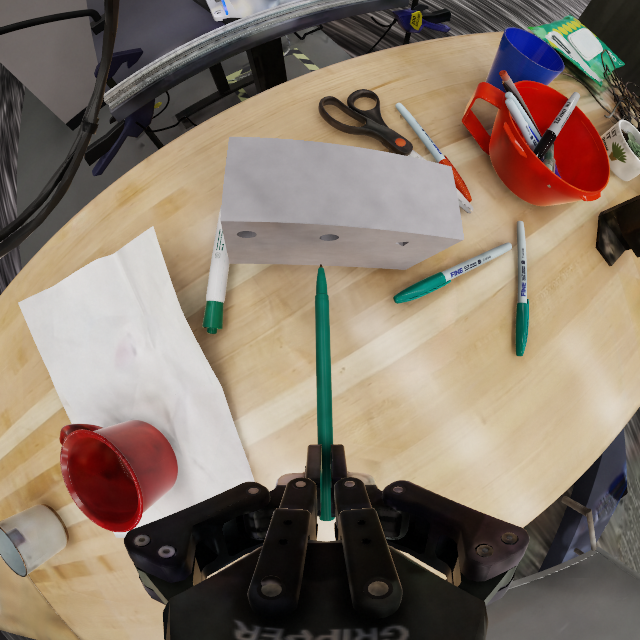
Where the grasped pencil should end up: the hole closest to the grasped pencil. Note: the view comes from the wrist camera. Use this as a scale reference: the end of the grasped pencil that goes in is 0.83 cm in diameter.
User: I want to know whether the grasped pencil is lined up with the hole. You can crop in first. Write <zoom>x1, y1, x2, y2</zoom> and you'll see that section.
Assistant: <zoom>250, 220, 360, 330</zoom>
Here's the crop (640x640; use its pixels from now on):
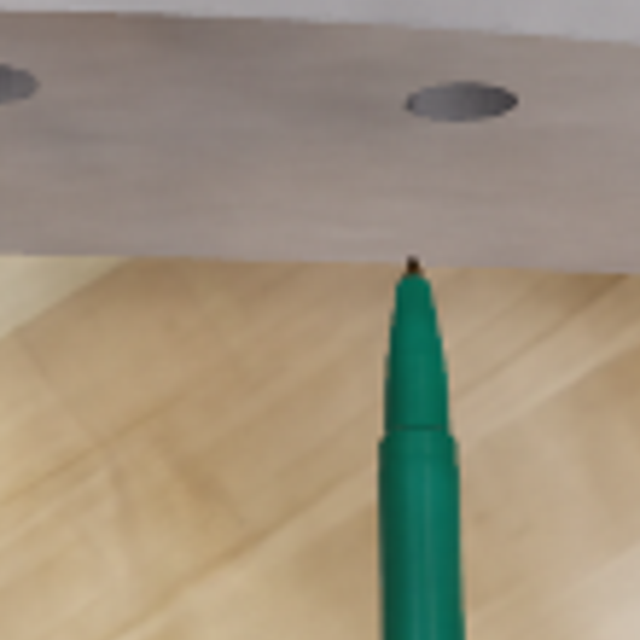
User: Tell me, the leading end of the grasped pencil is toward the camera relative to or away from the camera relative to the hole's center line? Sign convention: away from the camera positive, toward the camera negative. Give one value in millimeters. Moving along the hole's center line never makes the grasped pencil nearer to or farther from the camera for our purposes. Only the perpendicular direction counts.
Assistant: -0.7
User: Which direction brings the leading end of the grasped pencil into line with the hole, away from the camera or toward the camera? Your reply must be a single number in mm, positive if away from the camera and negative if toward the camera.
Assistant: +0.7
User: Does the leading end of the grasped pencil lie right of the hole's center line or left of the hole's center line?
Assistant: left
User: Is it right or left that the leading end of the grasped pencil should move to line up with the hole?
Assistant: right
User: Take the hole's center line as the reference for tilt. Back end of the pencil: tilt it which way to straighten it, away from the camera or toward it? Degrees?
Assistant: Away from the camera, 13°
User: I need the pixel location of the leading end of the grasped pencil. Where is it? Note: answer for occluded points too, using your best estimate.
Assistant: [412, 256]
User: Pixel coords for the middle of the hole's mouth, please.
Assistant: [461, 102]
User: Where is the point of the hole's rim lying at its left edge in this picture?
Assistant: [404, 104]
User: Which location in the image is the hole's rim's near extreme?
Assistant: [461, 83]
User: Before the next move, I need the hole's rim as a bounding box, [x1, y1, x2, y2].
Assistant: [404, 83, 517, 121]
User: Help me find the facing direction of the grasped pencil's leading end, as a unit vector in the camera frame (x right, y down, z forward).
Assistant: [-0.02, -0.95, 0.32]
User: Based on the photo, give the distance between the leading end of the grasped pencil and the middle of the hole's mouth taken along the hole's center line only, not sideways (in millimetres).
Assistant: 17.4 mm
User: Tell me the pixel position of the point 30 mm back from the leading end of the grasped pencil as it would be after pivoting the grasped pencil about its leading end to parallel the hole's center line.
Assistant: [419, 538]
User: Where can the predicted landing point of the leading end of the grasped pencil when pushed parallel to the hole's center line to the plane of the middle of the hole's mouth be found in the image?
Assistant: [409, 102]
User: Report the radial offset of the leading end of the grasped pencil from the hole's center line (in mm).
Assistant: 5.6 mm
